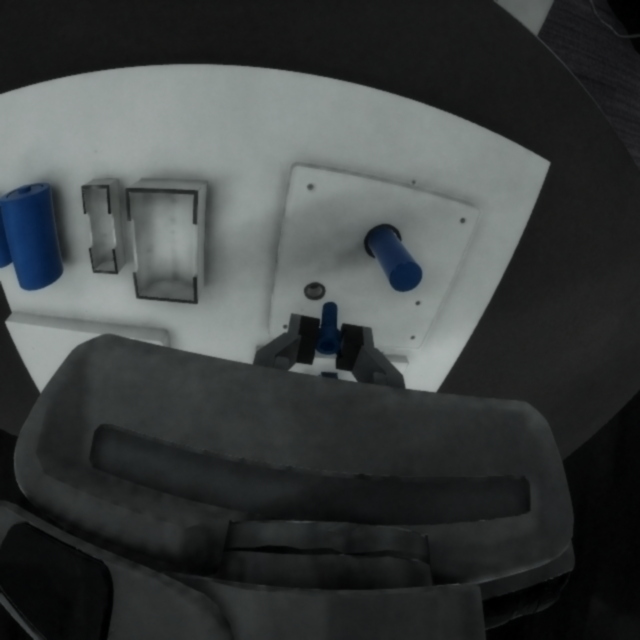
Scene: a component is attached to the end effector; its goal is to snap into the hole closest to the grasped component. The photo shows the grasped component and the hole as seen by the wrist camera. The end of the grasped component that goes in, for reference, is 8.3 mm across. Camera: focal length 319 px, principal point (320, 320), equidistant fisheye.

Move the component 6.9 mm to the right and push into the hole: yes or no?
No. That move goes the wrong way. Tilt the component's tail end 10° to the right and 4° toward the viewer, pivoting on its leading end. Move the component 6.9 mm to the left. Then guide it straight in.
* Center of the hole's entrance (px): (314, 291)
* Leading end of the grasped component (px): (330, 307)
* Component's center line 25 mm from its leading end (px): (328, 341)
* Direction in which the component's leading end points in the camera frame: [0.06, -0.69, 0.72]
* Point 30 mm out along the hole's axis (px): (319, 322)
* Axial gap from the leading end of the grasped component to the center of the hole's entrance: 19.0 mm
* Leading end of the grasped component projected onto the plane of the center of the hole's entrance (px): (326, 288)
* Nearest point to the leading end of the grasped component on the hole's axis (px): (317, 310)
